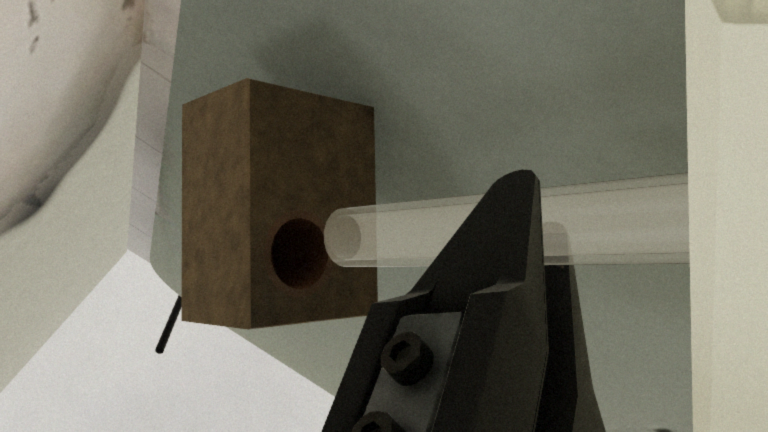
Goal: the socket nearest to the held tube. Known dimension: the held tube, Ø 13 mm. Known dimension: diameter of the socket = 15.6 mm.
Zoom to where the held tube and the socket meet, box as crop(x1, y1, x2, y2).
crop(250, 130, 540, 420)
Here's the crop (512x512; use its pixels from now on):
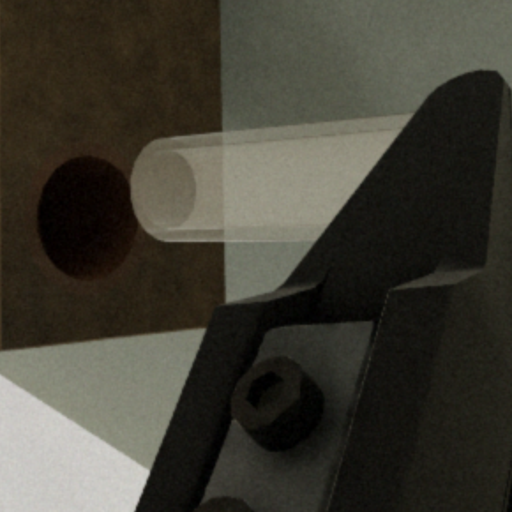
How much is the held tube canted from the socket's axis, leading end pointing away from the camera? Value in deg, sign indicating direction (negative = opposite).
-3.2
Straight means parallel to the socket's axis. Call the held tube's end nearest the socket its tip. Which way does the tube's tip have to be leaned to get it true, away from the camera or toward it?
Away
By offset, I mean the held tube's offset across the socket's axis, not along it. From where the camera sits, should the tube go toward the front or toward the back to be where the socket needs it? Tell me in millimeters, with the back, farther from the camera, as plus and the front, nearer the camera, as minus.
-7 mm
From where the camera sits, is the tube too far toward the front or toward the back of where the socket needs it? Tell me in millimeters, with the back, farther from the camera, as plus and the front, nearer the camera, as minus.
+7 mm
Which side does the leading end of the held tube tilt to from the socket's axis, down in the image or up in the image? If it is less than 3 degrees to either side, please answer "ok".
ok
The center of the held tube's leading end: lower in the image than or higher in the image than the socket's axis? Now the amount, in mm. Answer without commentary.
Higher, 3 mm
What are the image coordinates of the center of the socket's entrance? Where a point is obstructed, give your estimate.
(89, 218)
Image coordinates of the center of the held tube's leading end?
(168, 189)
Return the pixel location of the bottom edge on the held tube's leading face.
(170, 241)
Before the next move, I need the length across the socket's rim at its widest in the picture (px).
126 px
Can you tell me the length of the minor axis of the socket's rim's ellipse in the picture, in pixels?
100 px
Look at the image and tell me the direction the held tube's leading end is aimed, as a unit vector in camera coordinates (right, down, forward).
[-0.75, 0.06, 0.66]
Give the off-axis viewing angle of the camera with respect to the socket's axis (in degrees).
37.2 degrees
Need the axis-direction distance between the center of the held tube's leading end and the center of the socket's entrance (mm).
7 mm
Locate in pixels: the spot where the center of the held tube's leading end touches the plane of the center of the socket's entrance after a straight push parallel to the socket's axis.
(131, 191)
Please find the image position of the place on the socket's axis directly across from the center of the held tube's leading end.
(126, 216)
